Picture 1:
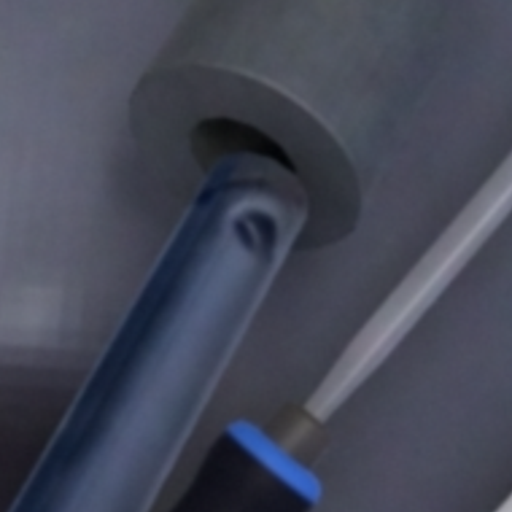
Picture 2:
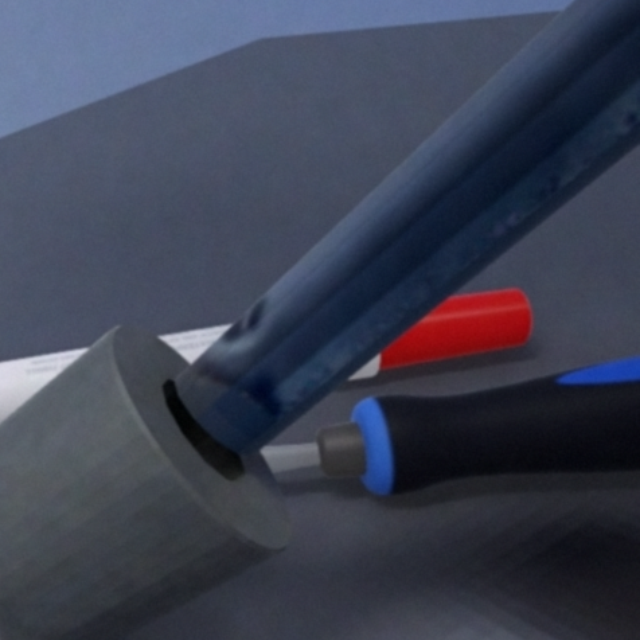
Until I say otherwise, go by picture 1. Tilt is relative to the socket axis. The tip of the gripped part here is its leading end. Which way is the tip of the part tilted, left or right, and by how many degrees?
Left, 2 degrees
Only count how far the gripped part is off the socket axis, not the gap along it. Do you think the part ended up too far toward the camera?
No
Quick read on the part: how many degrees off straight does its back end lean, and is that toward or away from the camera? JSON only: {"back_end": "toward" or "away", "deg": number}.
{"back_end": "toward", "deg": 7}
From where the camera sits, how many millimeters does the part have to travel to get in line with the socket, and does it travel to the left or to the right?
4.0 mm, to the left
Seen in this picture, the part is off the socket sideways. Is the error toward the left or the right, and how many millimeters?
Toward the right, 4.0 mm
